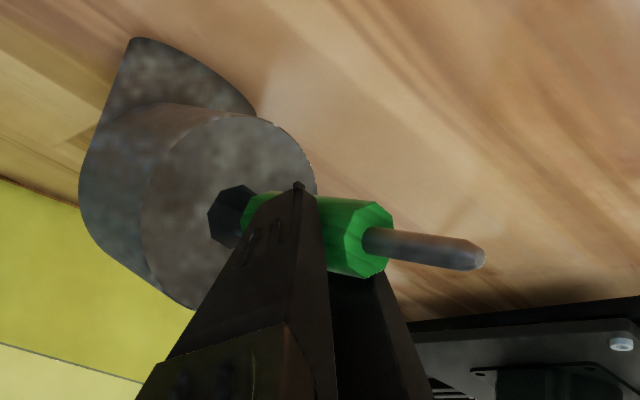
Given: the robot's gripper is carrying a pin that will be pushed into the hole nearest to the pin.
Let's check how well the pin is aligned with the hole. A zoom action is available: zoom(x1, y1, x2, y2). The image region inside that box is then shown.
zoom(80, 10, 470, 400)
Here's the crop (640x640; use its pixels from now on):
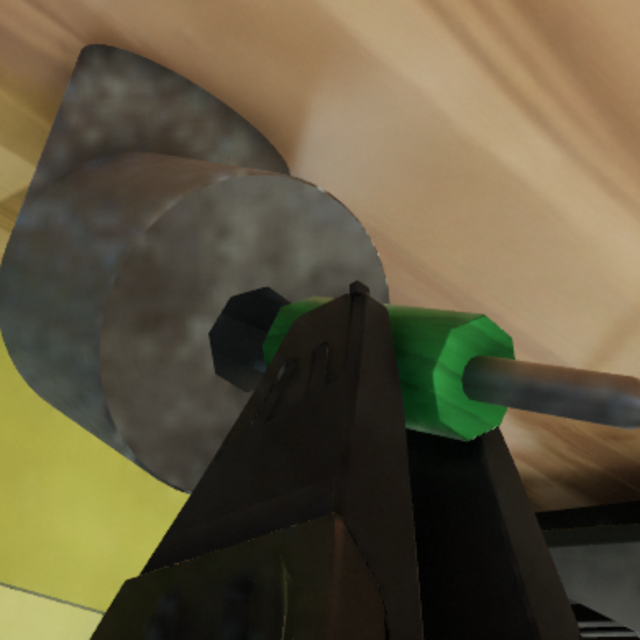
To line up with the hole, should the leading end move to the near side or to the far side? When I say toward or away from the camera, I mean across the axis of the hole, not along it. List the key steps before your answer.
Leading end at (304, 349), hole at (256, 339)
Gap along the axis ≈ 18.2 mm
Pushed straight in, it lands at (237, 323)
Its miss has a component of 23.5 px to the near side
Scale that way ≈ 6.07 px/mm
Offset = 23.5 / 6.07 = 3.9 mm
Answer: Far side
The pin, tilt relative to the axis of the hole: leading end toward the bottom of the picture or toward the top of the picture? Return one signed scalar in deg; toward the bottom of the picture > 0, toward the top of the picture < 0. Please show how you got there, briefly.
Leading end at (304, 349)
50 mm back along its center line: (623, 401)
If it were straight, that would be at (580, 457)
The difference has a component of 68.1 px toward the top of the picture
At about 10.47 px/mm, that's 68.1 / 10.47 = 6.5 mm
Its tail end leans asin(6.5 / 50) = 7° that way, so its leading end points toward the bottom of the picture
Answer: 7
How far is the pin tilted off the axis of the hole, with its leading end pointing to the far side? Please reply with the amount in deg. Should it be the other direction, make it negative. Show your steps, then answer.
Leading end at (304, 349)
50 mm back along its center line: (623, 401)
If it were straight, that would be at (580, 457)
The difference has a component of 24.4 px to the far side
At about 7.04 px/mm, that's 24.4 / 7.04 = 3.5 mm
Its tail end leans asin(3.5 / 50) = 4° that way, so its leading end points to the near side
Answer: -4
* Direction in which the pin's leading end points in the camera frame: [-0.67, -0.08, 0.74]
